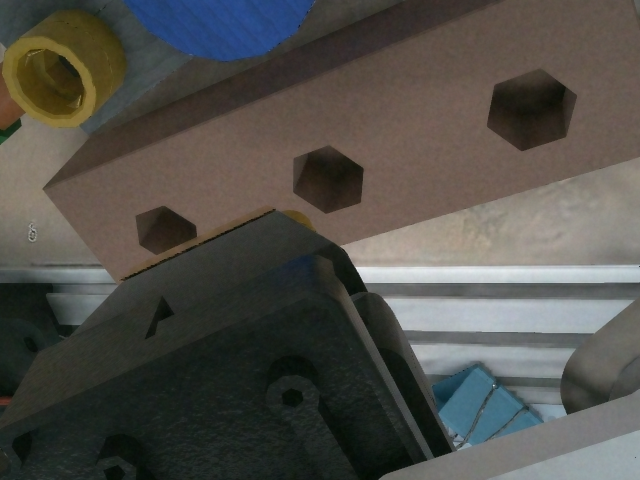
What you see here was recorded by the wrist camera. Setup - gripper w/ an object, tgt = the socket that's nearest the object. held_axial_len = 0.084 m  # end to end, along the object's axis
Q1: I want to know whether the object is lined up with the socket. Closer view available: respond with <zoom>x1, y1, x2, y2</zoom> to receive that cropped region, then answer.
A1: <zoom>160, 50, 390, 280</zoom>
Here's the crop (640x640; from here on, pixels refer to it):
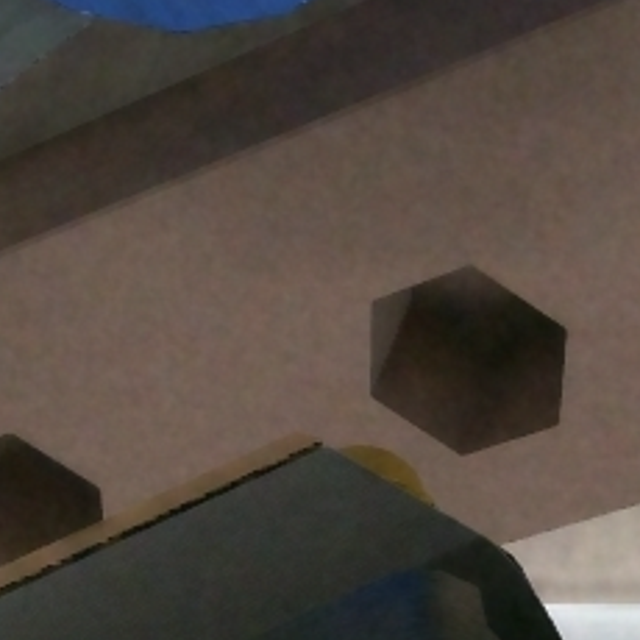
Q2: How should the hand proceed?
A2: Swing the object's back end 7° left and 14° farther from the camera, pivoting on its leading end. Move the object 5.8 mm right and 2.0 mm farther from the camera. Then guide it straight in.
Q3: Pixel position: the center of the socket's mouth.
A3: (466, 363)
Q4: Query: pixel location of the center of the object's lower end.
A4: (362, 498)
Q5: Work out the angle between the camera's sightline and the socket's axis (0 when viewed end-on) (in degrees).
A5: 34°
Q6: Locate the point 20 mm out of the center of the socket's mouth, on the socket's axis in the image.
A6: (434, 449)
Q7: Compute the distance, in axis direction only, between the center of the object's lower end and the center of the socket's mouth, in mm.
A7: 36.4 mm
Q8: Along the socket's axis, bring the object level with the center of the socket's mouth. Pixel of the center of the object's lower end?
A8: (428, 335)
